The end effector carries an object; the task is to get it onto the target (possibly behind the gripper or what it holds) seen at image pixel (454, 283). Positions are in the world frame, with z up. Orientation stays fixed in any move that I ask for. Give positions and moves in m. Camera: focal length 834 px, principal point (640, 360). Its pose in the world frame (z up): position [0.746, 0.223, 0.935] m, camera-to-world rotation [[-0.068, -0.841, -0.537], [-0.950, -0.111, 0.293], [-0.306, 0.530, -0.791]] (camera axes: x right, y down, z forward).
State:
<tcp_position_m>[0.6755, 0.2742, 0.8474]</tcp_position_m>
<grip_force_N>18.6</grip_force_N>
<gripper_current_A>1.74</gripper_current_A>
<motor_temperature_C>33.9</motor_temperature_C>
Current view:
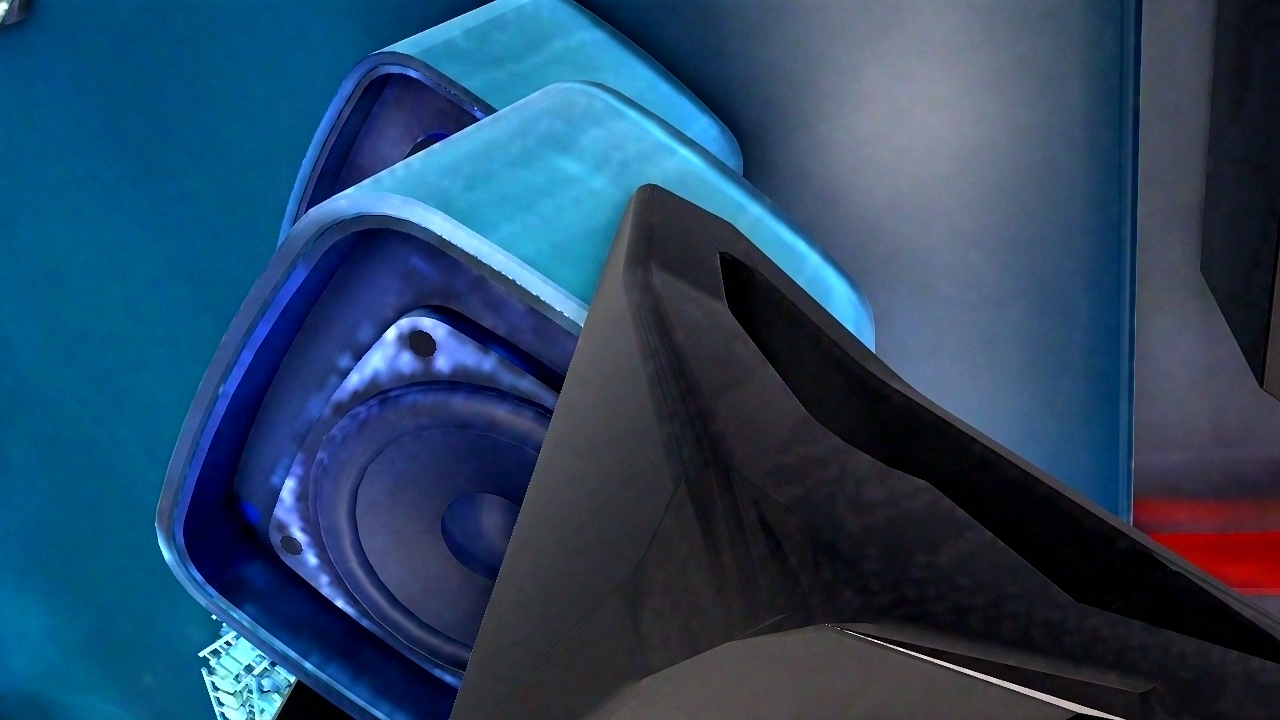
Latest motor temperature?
33.9 C
